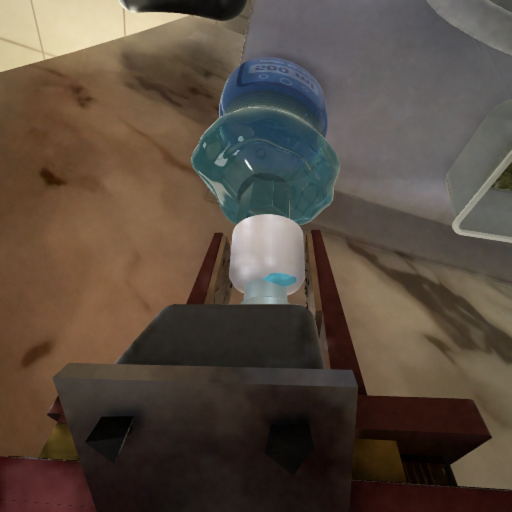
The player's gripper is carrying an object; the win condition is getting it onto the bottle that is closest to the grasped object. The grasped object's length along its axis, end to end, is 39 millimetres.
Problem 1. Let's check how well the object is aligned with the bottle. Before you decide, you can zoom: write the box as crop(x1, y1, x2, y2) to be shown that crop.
crop(170, 160, 340, 330)
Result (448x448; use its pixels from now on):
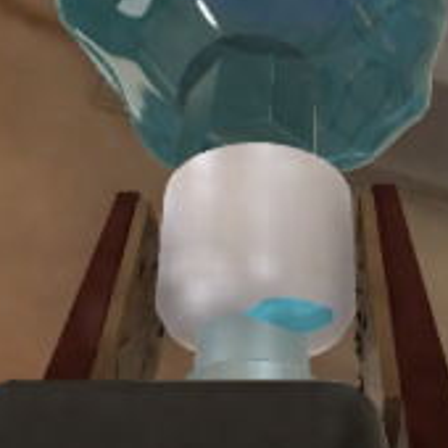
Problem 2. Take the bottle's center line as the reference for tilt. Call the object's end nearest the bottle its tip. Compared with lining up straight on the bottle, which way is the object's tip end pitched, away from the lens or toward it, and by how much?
Toward the lens, 13.1°
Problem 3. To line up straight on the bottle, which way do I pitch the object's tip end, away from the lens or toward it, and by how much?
Away from the lens, 13.1°
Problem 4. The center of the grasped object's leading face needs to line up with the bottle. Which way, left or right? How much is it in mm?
Left, 2 mm
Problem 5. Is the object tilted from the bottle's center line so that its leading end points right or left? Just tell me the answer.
Left
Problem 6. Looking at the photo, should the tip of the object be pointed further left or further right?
It should be pointed further right.
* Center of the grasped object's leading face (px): [257, 203]
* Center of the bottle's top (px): [247, 175]
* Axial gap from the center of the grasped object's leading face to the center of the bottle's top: 7 mm
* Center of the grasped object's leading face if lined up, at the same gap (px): [244, 203]
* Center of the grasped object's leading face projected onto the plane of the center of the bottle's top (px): [259, 175]
